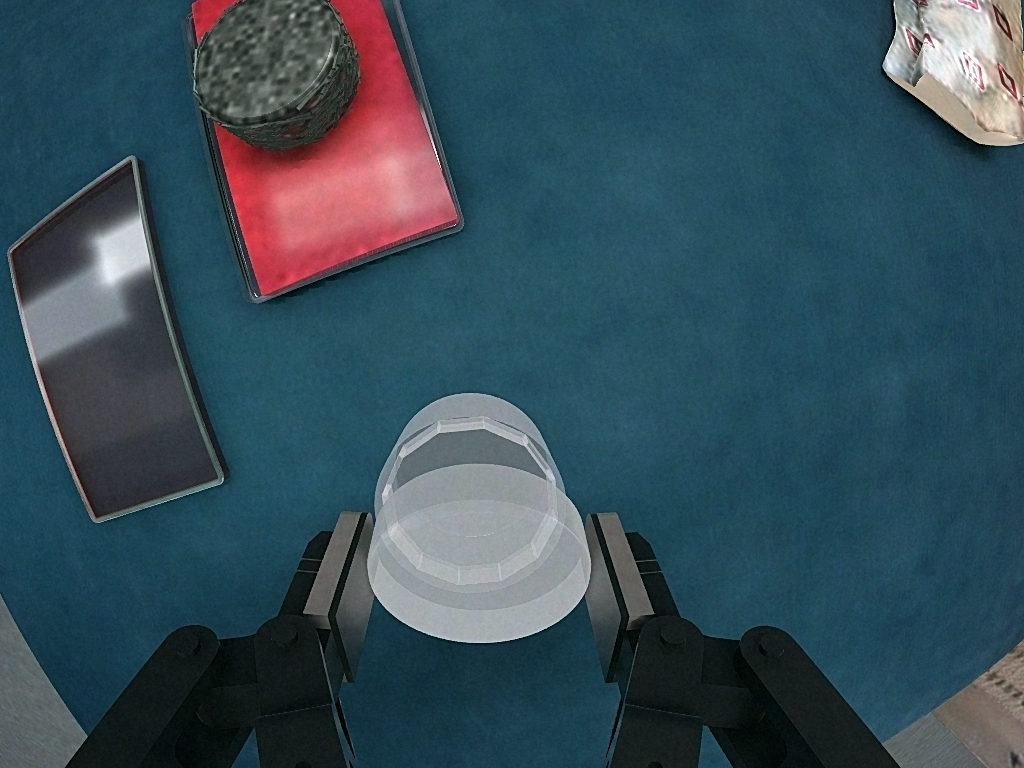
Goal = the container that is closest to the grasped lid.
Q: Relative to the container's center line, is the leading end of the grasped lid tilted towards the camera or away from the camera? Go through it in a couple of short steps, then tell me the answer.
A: Leading end at x=479, y=547
10 mm back along its center line: x=479, y=576
If it were straight, that would be at x=479, y=566
The difference has a component of 11.5 px away from the camera
At about 3.56 px/mm, that's 11.5 / 3.56 = 3.2 mm
Its rear end leans asin(3.2 / 10) = 19° that way, so its leading end points towards the camera
Final answer: towards

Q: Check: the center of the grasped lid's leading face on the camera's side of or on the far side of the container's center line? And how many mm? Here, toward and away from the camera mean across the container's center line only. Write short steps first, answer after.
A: Leading end at x=479, y=547, container at x=469, y=509
Gap along the axis ≈ 8.9 mm
Pushed straight on, it lands at x=478, y=532
Its miss has a component of 23.4 px away from the camera
Scale that way ≈ 3.36 px/mm
Offset = 23.4 / 3.36 = 7.0 mm
Final answer: 7.0 mm to the far side

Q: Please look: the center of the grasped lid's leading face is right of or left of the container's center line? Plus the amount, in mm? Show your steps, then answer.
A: Leading end at x=479, y=547, container at x=469, y=509
Gap along the axis ≈ 8.9 mm
Pushed straight on, it lands at x=478, y=532
Its miss has a component of 8.9 px right
Scale that way ≈ 3.72 px/mm
Offset = 8.9 / 3.72 = 2.4 mm
Final answer: 2.4 mm right
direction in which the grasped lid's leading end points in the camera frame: [-0.05, -0.47, 0.88]
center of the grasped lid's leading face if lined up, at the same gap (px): x=469, y=522
